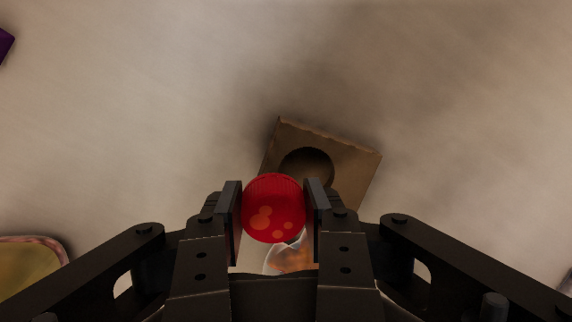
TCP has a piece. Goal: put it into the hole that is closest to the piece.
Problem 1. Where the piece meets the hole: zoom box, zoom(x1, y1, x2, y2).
zoom(170, 90, 370, 290)
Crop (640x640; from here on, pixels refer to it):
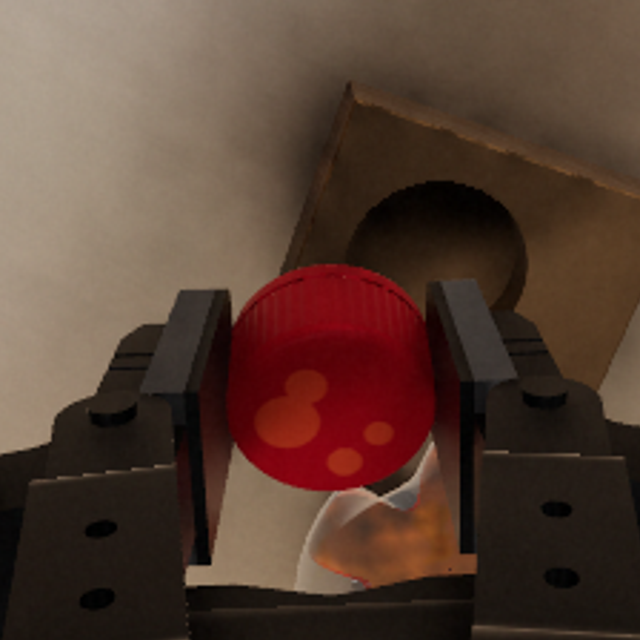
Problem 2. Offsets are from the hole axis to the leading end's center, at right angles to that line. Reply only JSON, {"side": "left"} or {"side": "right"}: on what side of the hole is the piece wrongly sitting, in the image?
{"side": "left"}
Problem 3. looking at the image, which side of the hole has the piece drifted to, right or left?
left
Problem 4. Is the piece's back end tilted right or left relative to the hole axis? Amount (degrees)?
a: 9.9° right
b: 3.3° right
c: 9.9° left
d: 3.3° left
d
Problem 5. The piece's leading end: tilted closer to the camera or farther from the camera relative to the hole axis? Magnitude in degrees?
10.3° closer
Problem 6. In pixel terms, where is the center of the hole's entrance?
(436, 270)
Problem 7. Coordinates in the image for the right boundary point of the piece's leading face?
(427, 328)
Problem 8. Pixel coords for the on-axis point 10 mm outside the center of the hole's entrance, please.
(444, 291)
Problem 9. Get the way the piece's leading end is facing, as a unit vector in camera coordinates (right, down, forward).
[-0.06, -0.49, 0.87]
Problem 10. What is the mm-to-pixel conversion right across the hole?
5.7
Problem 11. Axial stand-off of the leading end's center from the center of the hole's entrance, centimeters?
3.02 cm
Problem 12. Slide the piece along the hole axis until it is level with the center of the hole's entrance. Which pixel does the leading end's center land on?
(322, 275)
